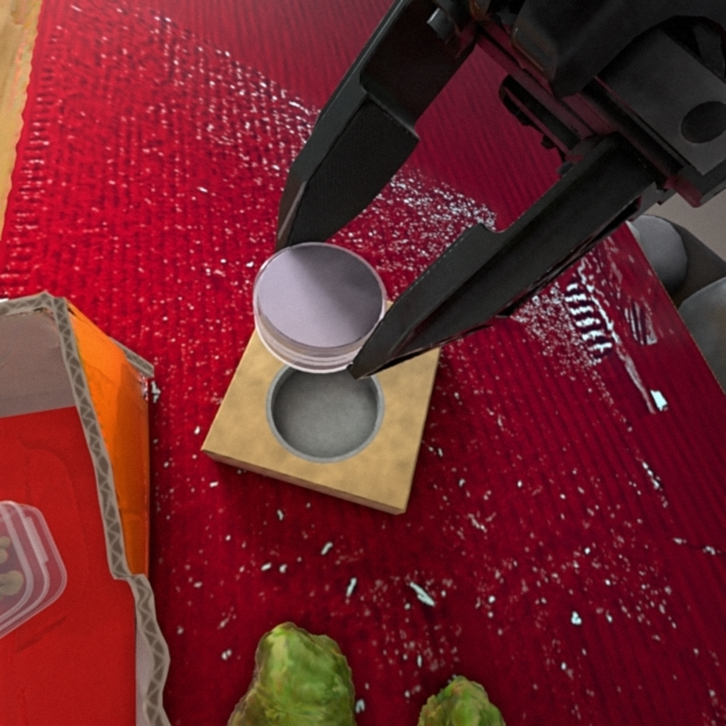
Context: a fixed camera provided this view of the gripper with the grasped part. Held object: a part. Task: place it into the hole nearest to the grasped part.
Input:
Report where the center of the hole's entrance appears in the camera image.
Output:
(326, 402)
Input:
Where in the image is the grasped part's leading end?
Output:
(318, 318)
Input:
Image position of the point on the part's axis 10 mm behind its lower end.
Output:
(321, 300)
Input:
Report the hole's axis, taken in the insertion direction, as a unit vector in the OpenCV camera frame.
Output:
[-0.09, 0.40, 0.91]
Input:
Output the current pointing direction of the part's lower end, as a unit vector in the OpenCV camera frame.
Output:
[-0.19, 0.43, 0.88]
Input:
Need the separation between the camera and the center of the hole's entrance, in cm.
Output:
15.3 cm
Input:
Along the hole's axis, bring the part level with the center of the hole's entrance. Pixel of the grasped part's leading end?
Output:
(319, 364)
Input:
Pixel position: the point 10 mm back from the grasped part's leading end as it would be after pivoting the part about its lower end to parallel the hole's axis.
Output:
(317, 300)
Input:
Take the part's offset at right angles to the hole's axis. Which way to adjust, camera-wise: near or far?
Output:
Near.
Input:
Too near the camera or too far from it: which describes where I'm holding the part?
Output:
Too far from it.
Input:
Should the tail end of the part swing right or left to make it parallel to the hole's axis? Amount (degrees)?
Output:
6° left
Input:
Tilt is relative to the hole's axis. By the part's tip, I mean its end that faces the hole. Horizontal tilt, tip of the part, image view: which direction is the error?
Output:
Left
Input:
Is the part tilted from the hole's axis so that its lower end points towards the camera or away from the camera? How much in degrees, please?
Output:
2° towards
